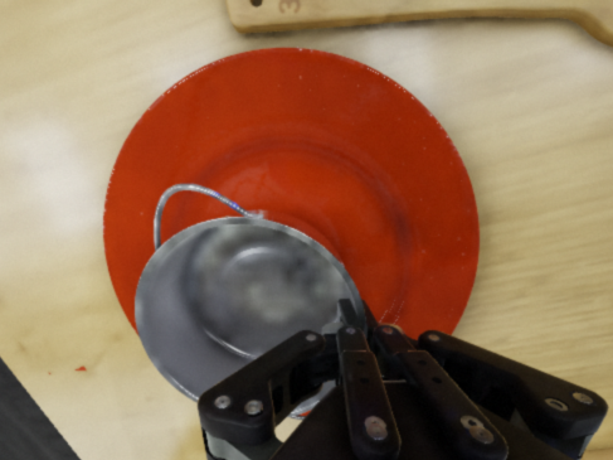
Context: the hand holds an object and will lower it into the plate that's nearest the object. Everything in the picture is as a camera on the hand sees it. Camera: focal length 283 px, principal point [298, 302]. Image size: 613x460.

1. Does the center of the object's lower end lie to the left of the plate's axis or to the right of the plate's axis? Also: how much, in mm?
10.2 mm left

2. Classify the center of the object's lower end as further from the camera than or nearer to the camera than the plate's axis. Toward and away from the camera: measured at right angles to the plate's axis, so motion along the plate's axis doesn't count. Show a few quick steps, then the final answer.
Leading end at [265, 293], plate at [286, 280]
Gap along the axis ≈ 5.8 mm
Pushed straight in, it lands at [267, 290]
Its miss has a component of 15.8 px further from the camera
Scale that way ≈ 1.31 px/mm
Offset = 15.8 / 1.31 = 12.1 mm
=> Further

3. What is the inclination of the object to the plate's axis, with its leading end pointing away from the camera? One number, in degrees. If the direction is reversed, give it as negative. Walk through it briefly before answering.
If it were straight, the object would be seen about 24° from end-on
It's seen about 25° from end-on
Its back end leans 25 - 24 = 1° further from the camera, so its leading end points nearer to the camera
=> -1

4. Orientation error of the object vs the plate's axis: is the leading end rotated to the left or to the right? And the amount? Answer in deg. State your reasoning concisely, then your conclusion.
Leading end at [265, 293]
50 mm back along its center line: [251, 330]
If it were straight, that would be at [251, 329]
The difference has a component of 0.9 px to the right
At about 1.87 px/mm, that's 0.9 / 1.87 = 0.5 mm
Its back end leans asin(0.5 / 50) = 1° that way, so its leading end points to the left
=> 1 degree left

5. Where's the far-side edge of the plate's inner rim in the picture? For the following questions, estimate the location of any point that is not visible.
[240, 405]

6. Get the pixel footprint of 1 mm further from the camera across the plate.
1.3

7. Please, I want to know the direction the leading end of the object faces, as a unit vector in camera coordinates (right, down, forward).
[0.05, -0.42, 0.90]

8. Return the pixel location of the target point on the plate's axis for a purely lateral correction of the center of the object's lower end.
[285, 283]
